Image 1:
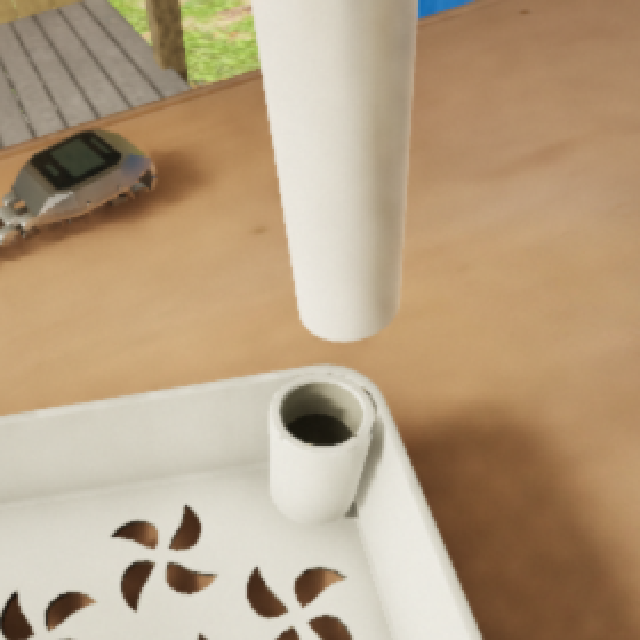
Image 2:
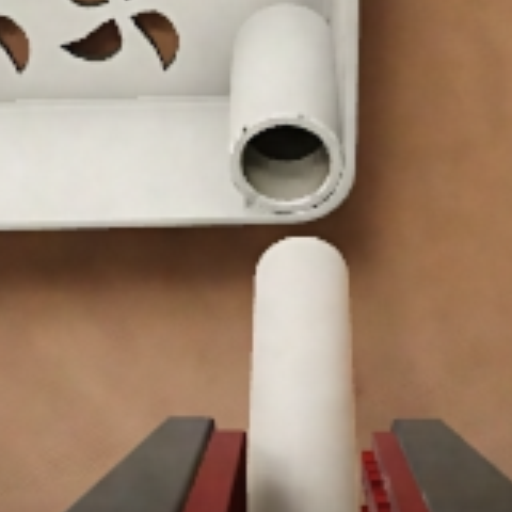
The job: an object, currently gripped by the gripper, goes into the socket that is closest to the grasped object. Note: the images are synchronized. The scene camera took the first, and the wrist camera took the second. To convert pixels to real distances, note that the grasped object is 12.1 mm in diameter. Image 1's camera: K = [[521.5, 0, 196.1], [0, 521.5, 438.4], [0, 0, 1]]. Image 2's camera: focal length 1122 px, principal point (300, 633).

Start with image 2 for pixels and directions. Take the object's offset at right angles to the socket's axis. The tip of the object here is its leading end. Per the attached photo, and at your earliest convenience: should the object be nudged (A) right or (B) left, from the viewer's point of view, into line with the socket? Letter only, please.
B
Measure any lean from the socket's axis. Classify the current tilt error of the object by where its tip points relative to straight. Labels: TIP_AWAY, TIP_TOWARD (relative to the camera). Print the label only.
TIP_AWAY
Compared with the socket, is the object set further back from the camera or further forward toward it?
Further back
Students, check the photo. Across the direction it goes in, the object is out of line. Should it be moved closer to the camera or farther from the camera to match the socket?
Closer
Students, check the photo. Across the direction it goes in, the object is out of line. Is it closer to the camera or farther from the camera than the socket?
Farther
